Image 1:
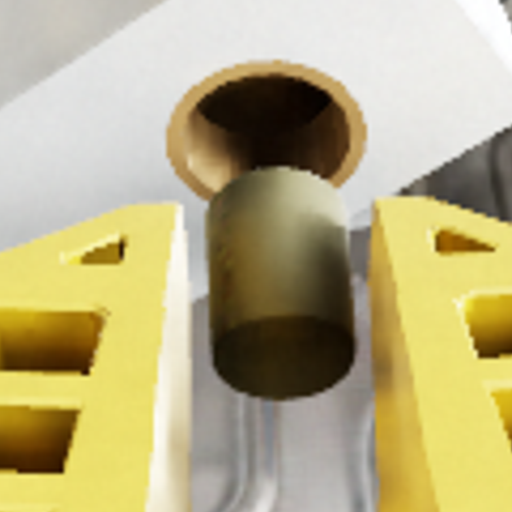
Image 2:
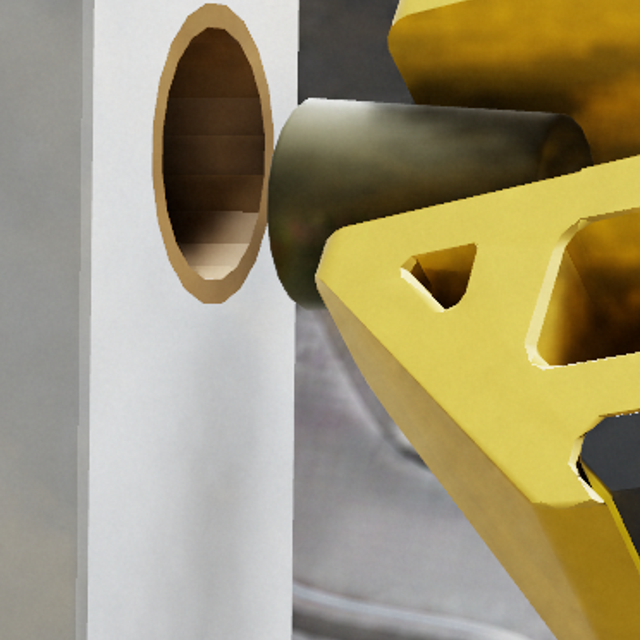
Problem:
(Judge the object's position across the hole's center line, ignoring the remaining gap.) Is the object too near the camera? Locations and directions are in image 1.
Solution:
No
